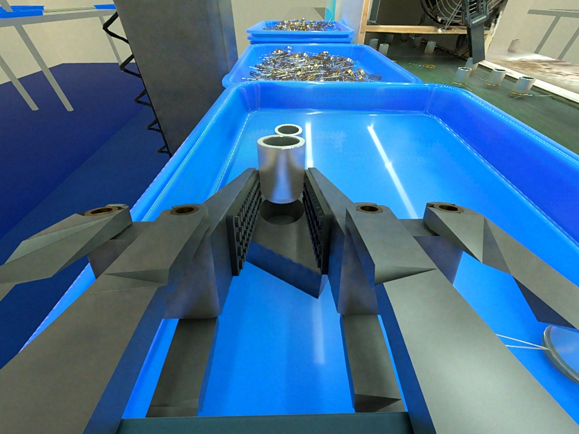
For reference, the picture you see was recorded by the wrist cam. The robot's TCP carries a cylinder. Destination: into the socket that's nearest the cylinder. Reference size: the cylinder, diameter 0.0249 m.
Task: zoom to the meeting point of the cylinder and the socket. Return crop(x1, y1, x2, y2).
crop(210, 110, 350, 250)
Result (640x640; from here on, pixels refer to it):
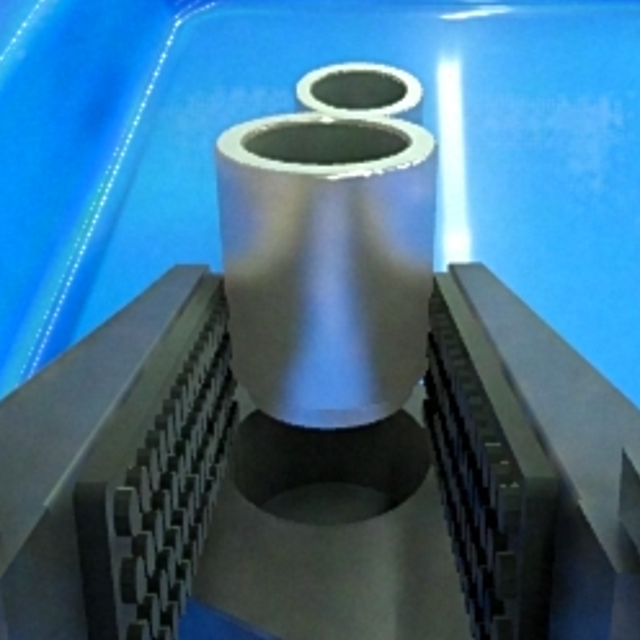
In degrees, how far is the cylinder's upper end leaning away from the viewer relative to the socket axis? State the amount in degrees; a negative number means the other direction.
+10
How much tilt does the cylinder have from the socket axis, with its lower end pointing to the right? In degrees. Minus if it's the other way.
0
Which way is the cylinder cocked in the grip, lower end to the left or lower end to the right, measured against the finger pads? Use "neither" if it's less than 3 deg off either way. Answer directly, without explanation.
neither
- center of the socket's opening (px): x=328, y=452
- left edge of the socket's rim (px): x=225, y=454
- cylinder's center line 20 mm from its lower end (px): x=327, y=235
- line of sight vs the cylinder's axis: 62 deg
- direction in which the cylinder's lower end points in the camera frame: [0.00, 0.83, 0.55]
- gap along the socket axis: 10.4 mm
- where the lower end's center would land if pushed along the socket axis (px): x=331, y=448
